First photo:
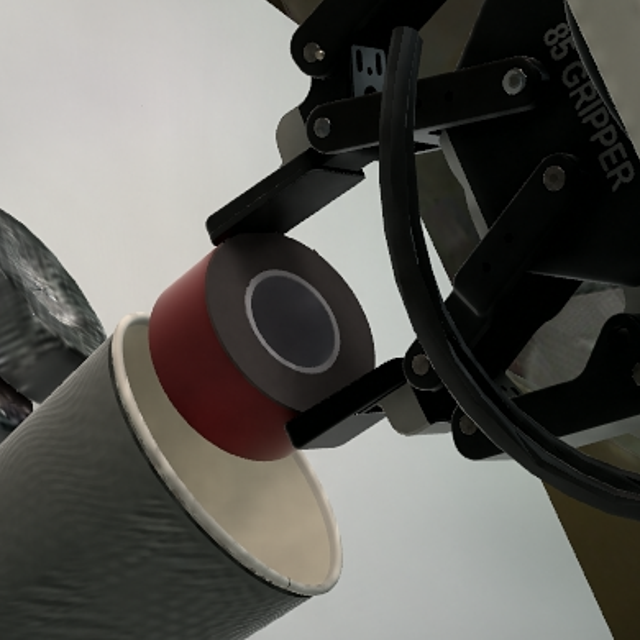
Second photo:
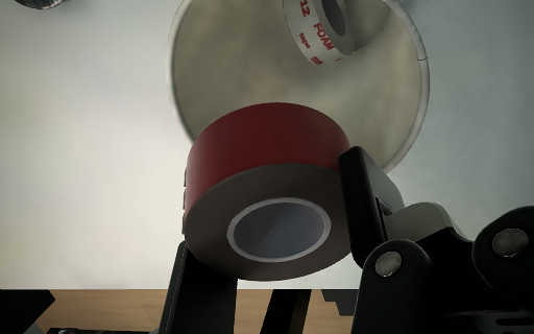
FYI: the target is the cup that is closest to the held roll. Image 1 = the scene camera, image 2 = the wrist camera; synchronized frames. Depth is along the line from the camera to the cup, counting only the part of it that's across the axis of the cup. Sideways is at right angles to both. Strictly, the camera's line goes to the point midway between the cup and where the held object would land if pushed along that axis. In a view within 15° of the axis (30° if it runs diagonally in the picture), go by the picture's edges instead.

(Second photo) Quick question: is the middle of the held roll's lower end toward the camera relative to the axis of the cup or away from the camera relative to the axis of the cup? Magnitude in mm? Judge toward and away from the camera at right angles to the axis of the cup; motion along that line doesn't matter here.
away, 17.1 mm
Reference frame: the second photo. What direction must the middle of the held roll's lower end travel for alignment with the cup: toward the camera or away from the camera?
toward
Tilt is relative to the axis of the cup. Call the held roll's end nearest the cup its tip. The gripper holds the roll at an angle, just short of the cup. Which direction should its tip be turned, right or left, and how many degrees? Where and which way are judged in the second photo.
Right, 22.6 degrees
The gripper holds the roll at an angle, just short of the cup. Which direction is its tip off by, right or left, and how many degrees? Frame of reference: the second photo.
Left, 22.6 degrees
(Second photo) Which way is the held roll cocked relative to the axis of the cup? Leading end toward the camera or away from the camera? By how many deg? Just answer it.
toward, 2.8 degrees
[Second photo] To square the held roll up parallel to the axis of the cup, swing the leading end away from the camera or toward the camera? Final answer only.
away
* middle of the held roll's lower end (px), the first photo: [233, 367]
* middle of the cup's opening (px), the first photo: [229, 451]
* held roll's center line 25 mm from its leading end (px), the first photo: [292, 321]
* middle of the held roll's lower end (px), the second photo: [268, 168]
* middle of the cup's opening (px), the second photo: [287, 95]
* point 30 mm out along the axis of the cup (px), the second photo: [263, 141]
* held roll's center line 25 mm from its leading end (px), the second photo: [278, 231]
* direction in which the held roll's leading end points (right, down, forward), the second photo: [-0.10, -0.70, 0.71]
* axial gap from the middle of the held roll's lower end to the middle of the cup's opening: 17.7 mm
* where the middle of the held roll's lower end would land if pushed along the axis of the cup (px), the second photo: [281, 141]
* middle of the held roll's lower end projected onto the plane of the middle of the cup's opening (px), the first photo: [182, 408]
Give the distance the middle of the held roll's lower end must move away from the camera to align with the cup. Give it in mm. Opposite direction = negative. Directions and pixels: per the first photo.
+7.4
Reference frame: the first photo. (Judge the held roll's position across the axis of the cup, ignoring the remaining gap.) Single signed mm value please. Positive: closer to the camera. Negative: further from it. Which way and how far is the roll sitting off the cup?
7.4
